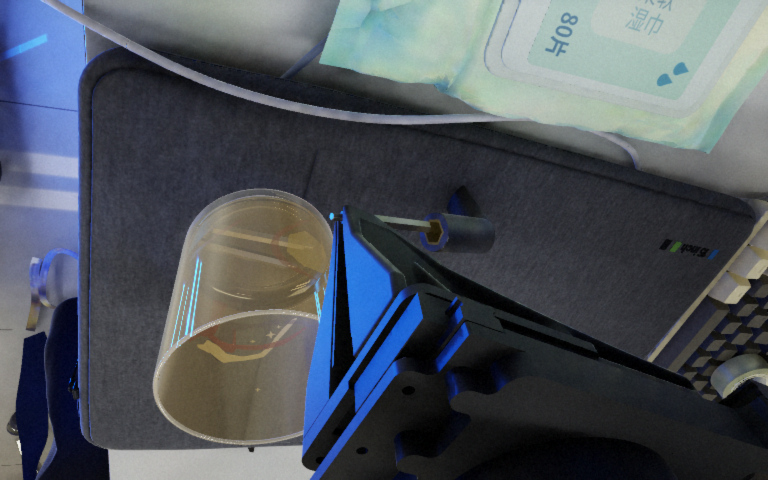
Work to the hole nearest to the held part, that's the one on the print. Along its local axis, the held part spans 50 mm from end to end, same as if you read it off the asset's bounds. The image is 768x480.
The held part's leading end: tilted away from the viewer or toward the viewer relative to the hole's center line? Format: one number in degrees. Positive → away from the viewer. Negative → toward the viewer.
-0.5

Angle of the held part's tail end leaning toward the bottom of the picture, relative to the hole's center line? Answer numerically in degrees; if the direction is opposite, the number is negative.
-0.7

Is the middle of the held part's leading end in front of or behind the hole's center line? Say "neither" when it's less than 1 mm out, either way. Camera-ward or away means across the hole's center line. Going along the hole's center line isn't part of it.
behind
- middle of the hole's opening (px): (433, 232)
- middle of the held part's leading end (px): (426, 227)
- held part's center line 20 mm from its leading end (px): (392, 223)
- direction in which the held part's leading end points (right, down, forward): [0.76, 0.06, 0.65]
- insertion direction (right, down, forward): [0.75, 0.05, 0.66]
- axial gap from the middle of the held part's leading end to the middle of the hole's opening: 3.0 mm
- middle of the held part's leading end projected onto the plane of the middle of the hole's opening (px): (431, 227)
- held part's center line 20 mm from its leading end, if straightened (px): (392, 223)
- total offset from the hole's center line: 2.4 mm
